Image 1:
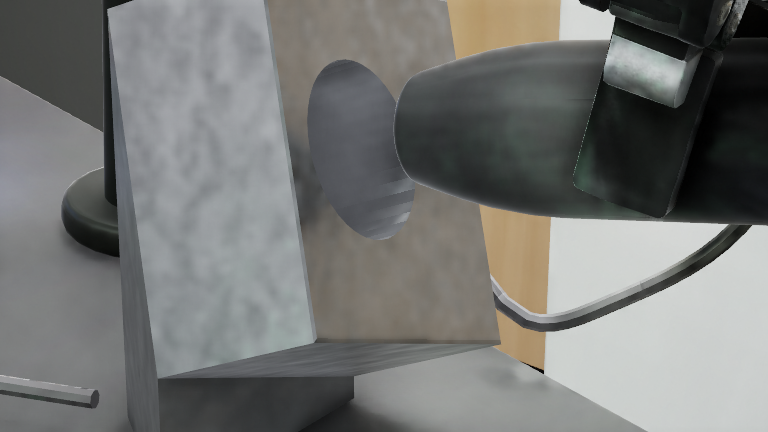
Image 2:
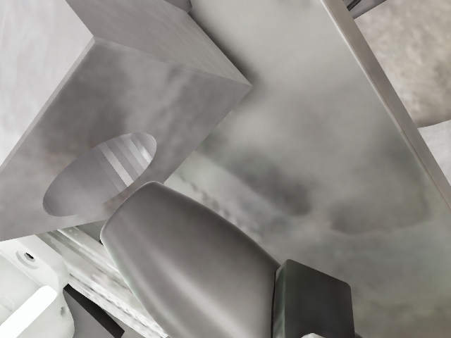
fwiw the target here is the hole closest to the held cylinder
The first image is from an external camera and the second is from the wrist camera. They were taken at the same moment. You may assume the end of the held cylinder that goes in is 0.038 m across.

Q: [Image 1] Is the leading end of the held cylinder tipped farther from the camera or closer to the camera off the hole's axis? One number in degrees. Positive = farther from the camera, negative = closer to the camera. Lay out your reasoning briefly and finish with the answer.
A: If it were straight, the held cylinder would be seen about 59° from end-on
It's seen about 61° from end-on
Its rear end leans 61 - 59 = 2° farther from the camera, so its leading end points closer to the camera
=> -2
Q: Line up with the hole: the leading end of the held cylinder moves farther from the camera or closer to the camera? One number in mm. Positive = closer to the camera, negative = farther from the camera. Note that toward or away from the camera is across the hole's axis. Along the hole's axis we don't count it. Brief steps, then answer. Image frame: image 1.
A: Image 1: leading end at (417, 128), hole at (362, 149)
Image 2: leading end at (126, 207), hole at (103, 176)
Let g be the gap along the axis, d the offset away from image 1's camera, and s the offset downward in image 1
s ≈ -1.4 mm
In image 1 it looks 13.1 mm out along the axis: 0.84 g + 0.54 d = 13.1
In image 2 it looks 12.3 mm out along the axis: 0.91 g - 0.3 d + 0.27 s = 12.3
Solving: g = 14.5 mm, d = 1.7 mm
=> 1.7
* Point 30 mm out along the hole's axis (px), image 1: (472, 119)
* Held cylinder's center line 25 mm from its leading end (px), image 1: (516, 128)
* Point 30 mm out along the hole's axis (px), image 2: (154, 247)
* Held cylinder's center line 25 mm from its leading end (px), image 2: (184, 260)
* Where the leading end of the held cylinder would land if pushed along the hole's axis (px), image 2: (102, 173)
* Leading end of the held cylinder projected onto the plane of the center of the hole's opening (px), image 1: (365, 142)
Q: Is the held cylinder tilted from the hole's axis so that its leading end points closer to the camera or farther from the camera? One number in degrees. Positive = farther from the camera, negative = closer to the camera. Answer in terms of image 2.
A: -8
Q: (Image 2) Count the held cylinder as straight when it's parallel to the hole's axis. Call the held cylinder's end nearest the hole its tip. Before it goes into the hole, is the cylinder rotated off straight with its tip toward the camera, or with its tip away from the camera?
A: It's rotated with its tip toward the camera.
